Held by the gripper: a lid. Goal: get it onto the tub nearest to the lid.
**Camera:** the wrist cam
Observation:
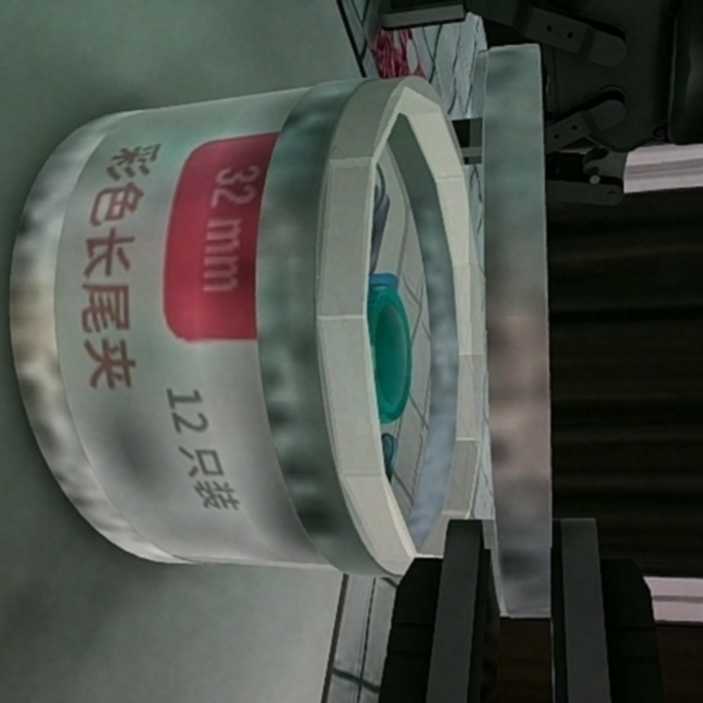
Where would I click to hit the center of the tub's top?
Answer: (444, 343)
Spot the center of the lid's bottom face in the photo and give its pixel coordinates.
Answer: (496, 350)
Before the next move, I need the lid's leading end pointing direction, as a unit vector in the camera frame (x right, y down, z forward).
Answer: [-0.99, 0.02, 0.10]
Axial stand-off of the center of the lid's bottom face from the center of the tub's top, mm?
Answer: 12.8 mm
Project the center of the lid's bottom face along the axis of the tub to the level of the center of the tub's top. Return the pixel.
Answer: (433, 351)
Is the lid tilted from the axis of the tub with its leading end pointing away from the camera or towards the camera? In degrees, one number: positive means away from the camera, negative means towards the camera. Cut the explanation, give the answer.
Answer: -6
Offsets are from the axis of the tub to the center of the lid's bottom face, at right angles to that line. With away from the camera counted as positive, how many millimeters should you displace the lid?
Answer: 9.3 mm
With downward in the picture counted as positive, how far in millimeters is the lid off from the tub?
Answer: +1.7 mm
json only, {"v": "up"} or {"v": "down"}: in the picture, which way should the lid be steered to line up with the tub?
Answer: {"v": "up"}
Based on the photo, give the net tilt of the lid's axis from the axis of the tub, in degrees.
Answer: 6
